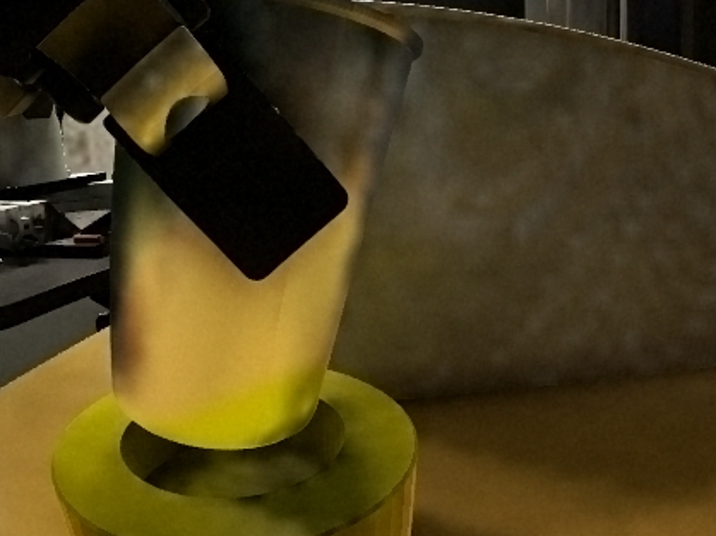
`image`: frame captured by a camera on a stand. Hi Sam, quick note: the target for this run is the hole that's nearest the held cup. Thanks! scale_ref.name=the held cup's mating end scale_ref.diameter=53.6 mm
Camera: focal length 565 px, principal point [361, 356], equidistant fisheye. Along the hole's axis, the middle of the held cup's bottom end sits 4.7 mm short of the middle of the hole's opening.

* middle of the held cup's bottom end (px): [213, 403]
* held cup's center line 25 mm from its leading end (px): [224, 308]
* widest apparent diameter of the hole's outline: 226 px
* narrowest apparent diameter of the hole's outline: 113 px
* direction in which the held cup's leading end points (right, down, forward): [-0.19, 0.92, 0.33]
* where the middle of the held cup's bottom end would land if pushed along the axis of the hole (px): [215, 419]
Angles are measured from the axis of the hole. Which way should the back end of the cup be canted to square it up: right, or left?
It should be canted left.
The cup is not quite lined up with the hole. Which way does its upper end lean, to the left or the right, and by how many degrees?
To the right, 10°
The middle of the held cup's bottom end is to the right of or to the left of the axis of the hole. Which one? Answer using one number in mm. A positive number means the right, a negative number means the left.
-3.9
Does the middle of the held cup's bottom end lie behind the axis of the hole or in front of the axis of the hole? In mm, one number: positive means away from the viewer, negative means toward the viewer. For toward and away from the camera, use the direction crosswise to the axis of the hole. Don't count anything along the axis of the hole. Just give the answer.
6.8
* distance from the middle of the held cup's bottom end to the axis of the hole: 7.8 mm
